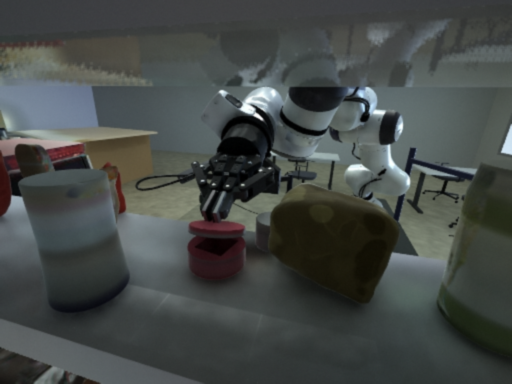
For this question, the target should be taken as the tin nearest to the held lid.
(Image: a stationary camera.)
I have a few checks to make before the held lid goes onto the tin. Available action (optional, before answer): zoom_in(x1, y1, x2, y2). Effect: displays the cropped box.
zoom_in(130, 170, 250, 290)
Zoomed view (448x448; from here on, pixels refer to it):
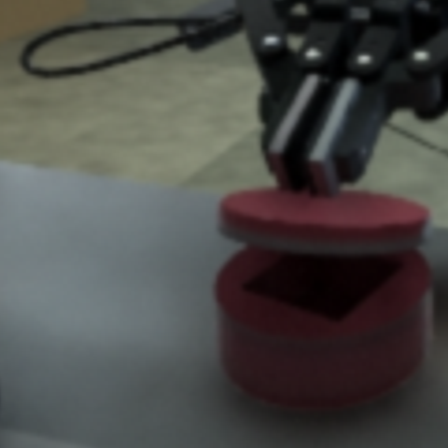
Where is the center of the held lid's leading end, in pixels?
(325, 230)
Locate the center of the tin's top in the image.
(324, 275)
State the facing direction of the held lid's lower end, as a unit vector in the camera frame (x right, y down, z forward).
[-0.08, 1.00, 0.02]
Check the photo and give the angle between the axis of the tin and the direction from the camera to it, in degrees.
59°
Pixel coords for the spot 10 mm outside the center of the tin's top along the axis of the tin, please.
(324, 246)
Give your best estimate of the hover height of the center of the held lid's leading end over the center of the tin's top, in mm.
12 mm
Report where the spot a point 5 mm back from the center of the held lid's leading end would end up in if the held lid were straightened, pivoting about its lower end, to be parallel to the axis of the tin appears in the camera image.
(325, 215)
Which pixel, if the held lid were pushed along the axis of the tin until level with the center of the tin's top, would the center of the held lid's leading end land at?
(326, 264)
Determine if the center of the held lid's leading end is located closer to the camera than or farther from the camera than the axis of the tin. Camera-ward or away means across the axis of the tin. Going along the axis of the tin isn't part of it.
Farther
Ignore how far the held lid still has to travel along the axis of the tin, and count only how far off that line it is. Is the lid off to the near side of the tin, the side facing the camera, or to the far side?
far
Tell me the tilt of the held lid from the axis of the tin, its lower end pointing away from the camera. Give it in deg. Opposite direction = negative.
-17
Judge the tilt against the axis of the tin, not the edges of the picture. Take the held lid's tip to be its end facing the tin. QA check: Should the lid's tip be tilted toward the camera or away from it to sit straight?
The tip should be tilted 17° away from the camera.
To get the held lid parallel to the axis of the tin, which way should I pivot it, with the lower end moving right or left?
Right
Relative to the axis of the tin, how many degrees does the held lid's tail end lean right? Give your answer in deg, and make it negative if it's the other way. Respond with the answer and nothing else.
6
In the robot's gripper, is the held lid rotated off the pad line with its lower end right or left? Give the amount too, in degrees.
Hard to tell from this view: probably between 10° left and 25° right. A closer look or another angle would help.
